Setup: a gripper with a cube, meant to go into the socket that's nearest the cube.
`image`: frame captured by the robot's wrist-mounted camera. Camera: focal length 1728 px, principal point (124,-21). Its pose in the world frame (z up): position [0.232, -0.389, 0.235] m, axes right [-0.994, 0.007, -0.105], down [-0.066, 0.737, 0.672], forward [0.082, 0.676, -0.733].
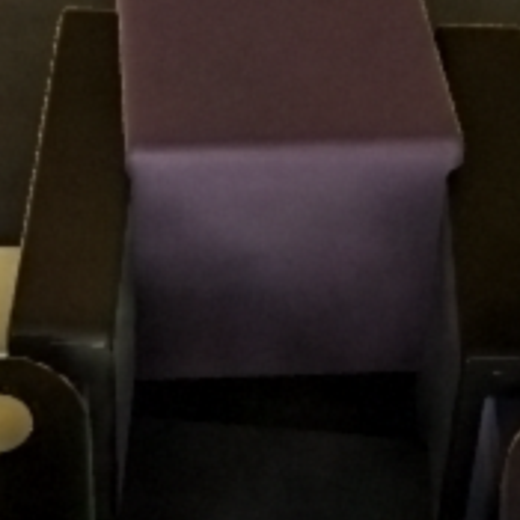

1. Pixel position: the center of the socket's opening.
(261,279)

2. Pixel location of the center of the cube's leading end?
(266,270)

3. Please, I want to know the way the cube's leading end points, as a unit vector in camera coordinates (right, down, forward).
[0.01, 0.81, 0.58]

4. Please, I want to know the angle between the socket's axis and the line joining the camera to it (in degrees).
38

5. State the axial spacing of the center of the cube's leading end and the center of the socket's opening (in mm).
2

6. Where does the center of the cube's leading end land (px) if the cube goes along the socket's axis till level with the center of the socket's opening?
(265,283)

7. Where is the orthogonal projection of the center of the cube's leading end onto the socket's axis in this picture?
(262,267)

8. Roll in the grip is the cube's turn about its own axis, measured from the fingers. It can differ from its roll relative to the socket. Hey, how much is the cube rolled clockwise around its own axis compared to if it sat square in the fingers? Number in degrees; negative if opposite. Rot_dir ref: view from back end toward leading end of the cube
-6

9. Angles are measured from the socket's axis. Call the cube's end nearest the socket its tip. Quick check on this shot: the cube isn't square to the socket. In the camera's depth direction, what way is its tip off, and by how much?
Toward the camera, 7°

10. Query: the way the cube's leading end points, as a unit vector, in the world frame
[-0.01, 0.99, 0.12]

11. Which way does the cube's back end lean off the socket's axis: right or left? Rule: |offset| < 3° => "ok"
ok

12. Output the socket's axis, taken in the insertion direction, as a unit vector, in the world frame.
[0.00, 1.00, 0.00]

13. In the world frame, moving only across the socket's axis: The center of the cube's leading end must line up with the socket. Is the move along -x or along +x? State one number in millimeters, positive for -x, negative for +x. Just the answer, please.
0

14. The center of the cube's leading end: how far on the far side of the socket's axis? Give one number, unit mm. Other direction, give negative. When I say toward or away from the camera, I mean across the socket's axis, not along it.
0

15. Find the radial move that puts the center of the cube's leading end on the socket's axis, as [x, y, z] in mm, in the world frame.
[0.4, 0.0, -0.3]

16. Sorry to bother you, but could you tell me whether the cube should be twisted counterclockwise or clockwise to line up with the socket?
Clockwise
